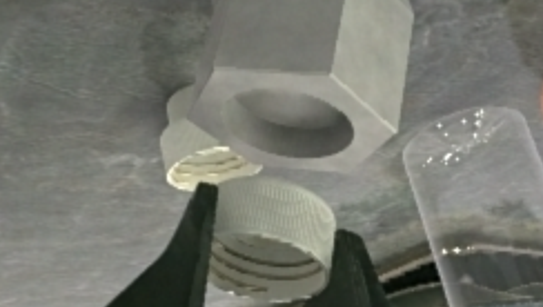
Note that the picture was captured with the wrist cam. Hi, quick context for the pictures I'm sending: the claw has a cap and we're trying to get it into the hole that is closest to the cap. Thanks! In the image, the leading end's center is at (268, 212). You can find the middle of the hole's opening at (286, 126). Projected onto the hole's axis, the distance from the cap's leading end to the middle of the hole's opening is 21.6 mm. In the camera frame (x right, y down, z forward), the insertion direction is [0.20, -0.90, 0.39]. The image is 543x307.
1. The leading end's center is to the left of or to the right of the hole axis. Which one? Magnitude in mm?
0 mm
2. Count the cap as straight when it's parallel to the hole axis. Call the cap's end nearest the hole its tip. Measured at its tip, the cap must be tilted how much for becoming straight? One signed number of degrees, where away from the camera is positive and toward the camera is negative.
-8.7°
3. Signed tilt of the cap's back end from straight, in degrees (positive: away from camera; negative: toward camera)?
-8.7°
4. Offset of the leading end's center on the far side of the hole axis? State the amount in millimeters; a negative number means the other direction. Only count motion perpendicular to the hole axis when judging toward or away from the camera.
0
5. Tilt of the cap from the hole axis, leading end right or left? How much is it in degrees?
left, 0.9°
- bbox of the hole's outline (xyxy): [221, 88, 353, 158]
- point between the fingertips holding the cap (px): (247, 263)
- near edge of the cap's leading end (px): (275, 175)
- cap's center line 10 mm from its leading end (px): (260, 252)
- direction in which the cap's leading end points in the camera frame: [0.18, -0.83, 0.53]
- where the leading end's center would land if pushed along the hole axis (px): (286, 126)
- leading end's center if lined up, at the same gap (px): (269, 212)
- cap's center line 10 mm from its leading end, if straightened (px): (259, 255)
